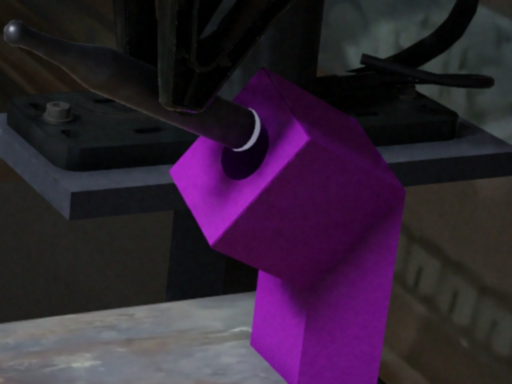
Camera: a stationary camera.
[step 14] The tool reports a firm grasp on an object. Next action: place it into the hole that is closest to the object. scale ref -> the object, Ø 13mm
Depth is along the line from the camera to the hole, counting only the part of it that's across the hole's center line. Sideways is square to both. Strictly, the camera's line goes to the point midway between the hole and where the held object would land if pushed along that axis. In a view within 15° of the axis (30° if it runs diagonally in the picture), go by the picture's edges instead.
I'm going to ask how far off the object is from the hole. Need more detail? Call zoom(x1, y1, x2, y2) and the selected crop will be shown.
zoom(80, 30, 310, 260)
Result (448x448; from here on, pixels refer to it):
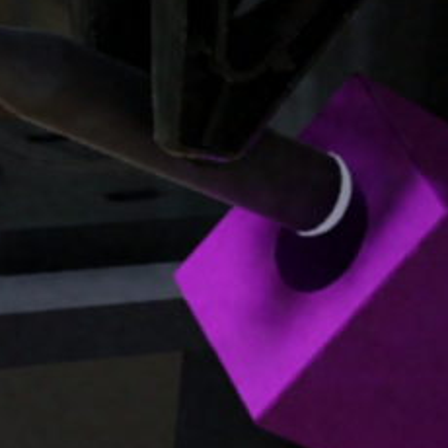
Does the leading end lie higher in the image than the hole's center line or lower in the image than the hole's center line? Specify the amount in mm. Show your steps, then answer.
Leading end at [328, 199], hole at [321, 234]
Gap along the axis ≈ 1.3 mm
Pushed straight in, it lands at [334, 202]
Its miss has a component of 34.5 px toward the top of the picture
Scale that way ≈ 6.61 px/mm
Offset = 34.5 / 6.61 = 5.2 mm
Answer: higher, 5.2 mm
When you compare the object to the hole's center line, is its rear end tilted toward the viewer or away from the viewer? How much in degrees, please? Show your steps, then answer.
If it were straight, the object would be seen about 49° from end-on
It's seen about 50° from end-on
Its rear end leans 50 - 49 = 1° away from the viewer, so its leading end points toward the viewer
Answer: away, 1°
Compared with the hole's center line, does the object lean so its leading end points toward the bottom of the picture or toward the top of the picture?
up
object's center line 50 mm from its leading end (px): [78, 92]
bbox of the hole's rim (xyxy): [275, 175, 367, 292]
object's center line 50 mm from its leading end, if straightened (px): [93, 74]
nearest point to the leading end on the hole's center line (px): [315, 231]
